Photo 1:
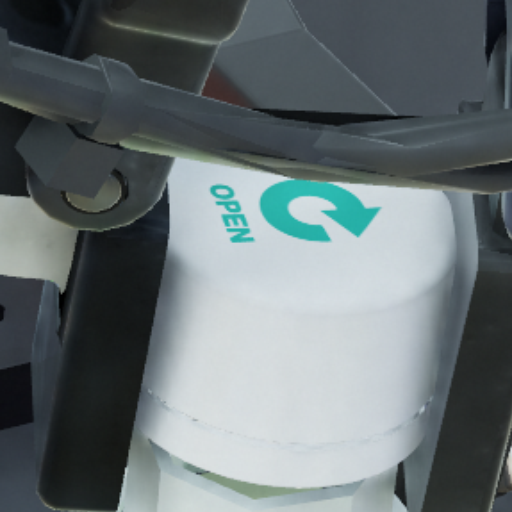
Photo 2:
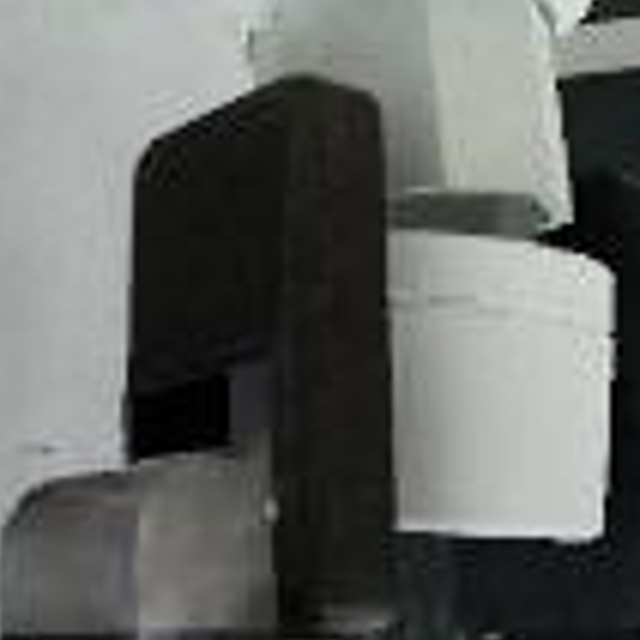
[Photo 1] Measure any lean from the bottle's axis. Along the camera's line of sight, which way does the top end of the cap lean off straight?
Away from the camera
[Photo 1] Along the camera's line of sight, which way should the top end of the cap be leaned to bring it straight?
Toward the camera
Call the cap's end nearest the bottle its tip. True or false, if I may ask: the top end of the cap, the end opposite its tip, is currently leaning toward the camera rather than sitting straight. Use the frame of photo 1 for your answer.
False
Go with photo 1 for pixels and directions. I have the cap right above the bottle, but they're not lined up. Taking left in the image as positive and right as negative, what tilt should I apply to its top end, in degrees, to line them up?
3°
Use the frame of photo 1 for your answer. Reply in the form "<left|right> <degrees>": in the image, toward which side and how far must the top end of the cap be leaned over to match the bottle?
left 3
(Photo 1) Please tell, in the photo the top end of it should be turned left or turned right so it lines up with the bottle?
left
